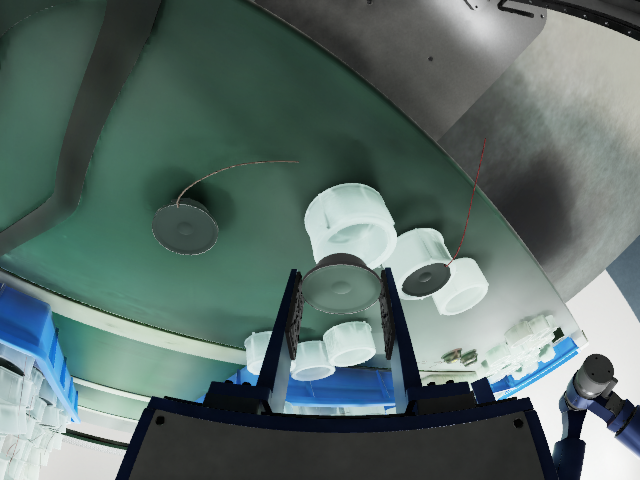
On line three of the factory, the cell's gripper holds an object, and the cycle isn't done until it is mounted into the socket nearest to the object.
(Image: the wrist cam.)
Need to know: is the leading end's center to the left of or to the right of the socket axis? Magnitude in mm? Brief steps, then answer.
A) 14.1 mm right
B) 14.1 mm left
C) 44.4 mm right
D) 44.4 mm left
Leading end at (341, 268), socket at (356, 249)
Gap along the axis ≈ 18.0 mm
Pushed straight in, it lands at (336, 249)
Its miss has a component of 19.6 px left
Scale that way ≈ 1.39 px/mm
Offset = 19.6 / 1.39 = 14.1 mm
Answer: B
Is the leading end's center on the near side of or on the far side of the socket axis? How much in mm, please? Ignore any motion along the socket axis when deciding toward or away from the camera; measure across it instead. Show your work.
Leading end at (341, 268), socket at (356, 249)
Gap along the axis ≈ 18.0 mm
Pushed straight in, it lands at (336, 249)
Its miss has a component of 6.3 px to the near side
Scale that way ≈ 0.91 px/mm
Offset = 6.3 / 0.91 = 6.9 mm
Answer: near side, 6.9 mm
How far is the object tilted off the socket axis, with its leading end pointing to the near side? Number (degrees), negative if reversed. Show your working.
Leading end at (341, 268)
10 mm back along its center line: (341, 280)
If it were straight, that would be at (344, 280)
The difference has a component of 0.9 px to the near side
At about 0.89 px/mm, that's 0.9 / 0.89 = 1.0 mm
Its back end leans asin(1.0 / 10) = 6° that way, so its leading end points to the far side
Answer: -6
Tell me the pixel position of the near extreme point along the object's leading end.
(335, 251)
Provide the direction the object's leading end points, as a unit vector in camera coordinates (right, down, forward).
[0.05, -0.68, 0.74]
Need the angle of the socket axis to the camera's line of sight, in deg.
50°
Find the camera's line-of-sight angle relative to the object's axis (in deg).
48°
